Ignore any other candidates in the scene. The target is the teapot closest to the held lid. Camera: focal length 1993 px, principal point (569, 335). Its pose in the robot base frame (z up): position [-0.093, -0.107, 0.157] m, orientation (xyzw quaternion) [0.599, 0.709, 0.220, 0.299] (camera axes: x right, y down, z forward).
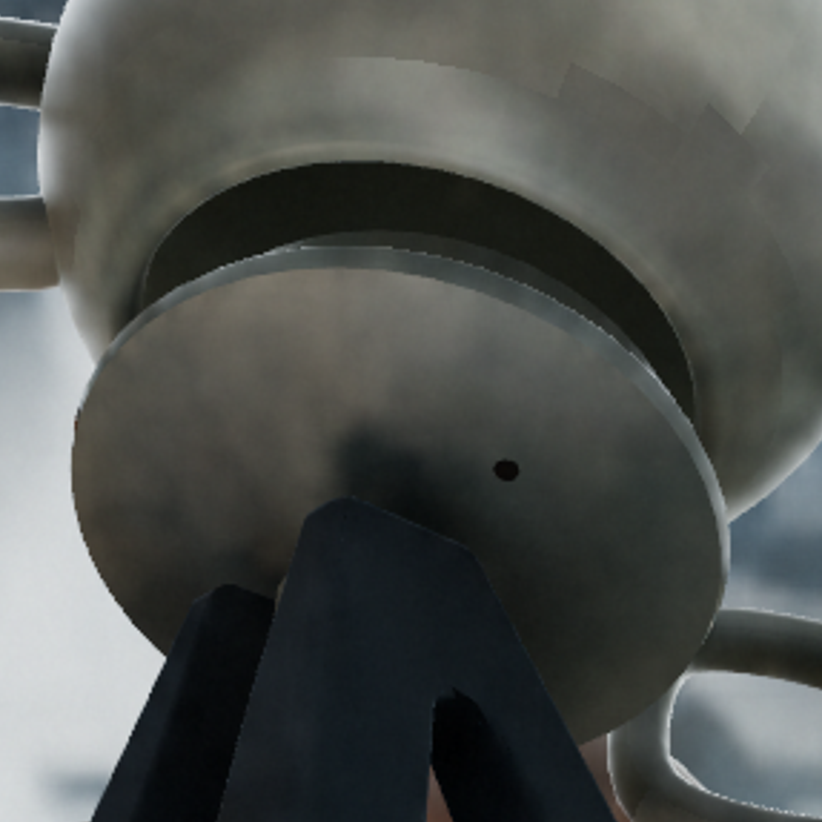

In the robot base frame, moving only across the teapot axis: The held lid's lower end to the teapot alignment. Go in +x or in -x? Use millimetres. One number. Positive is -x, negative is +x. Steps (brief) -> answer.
Move right ≈ -2.2 mm, along [0.16, 0.99, 0.00]
Move away from the camera ≈ -3.7 mm, along [0.99, -0.16, 0.00]
x: -2.2 × 0.16 + -3.7 × 0.99 = -4.0 mm
Answer: 4.0
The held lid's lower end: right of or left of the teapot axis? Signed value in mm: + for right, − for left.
2.2
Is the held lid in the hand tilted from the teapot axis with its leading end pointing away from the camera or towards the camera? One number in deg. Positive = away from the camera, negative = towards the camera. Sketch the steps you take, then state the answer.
Leading end at (420, 450)
10 mm back along its center line: (393, 533)
If it were straight, that would be at (392, 543)
The difference has a component of 8.9 px towards the camera
At about 8.31 px/mm, that's 8.9 / 8.31 = 1.1 mm
Its rear end leans asin(1.1 / 10) = 6° that way, so its leading end points away from the camera
Answer: 6
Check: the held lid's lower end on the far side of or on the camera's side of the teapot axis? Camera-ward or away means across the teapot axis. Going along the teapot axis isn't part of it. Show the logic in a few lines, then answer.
Leading end at (420, 450), teapot at (411, 387)
Gap along the axis ≈ 2.9 mm
Pushed straight in, it lands at (428, 425)
Its miss has a component of 30.9 px away from the camera
Scale that way ≈ 8.45 px/mm
Offset = 30.9 / 8.45 = 3.7 mm
Answer: Far side
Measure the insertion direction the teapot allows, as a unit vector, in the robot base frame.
[0.00, 0.00, -1.00]
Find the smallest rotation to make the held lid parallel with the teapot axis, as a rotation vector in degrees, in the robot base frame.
[0, 6, 0]
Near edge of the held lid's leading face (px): (486, 242)
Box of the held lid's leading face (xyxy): [159, 225, 687, 643]
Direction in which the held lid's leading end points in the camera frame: [0.15, -0.59, 0.79]
